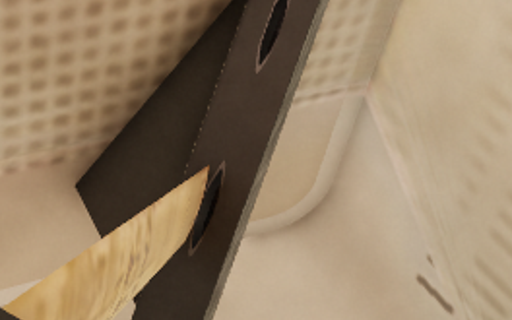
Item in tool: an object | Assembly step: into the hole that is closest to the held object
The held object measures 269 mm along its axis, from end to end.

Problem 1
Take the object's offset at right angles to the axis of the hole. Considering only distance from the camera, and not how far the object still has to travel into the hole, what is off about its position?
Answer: It is too far from the camera

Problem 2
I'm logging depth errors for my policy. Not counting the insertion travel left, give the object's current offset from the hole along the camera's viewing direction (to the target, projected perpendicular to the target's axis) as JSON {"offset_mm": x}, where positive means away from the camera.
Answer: {"offset_mm": 3}

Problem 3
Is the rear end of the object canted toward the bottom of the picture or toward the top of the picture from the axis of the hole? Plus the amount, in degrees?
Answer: 9 degrees down

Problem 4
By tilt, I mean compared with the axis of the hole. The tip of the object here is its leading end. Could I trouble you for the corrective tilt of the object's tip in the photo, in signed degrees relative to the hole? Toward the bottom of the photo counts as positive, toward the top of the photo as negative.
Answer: +9°

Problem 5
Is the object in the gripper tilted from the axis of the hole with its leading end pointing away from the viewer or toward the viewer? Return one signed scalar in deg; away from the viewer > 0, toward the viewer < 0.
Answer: 8
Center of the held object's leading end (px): [196, 204]
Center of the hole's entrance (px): [207, 208]
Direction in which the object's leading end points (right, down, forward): [0.19, -0.04, 0.98]
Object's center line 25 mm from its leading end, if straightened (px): [177, 202]
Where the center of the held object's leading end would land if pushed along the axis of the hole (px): [199, 205]
